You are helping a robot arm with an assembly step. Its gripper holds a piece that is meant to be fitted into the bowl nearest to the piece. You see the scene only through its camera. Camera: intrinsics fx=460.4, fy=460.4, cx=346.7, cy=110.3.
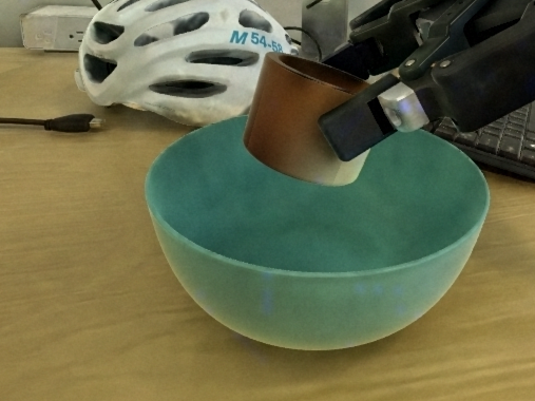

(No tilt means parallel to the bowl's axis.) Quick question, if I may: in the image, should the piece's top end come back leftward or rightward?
It should come back 17° leftward.
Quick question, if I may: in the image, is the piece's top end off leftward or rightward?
It is off 17° rightward.
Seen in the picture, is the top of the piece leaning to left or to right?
right
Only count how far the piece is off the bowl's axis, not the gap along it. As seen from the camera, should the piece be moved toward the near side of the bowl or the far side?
far
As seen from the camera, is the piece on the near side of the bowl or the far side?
near
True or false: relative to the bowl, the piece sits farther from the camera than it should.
False
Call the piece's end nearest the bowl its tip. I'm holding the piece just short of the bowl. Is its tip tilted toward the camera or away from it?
Toward the camera.
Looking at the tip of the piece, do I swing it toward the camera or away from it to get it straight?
Away
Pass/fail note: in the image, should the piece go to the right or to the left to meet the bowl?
To the right
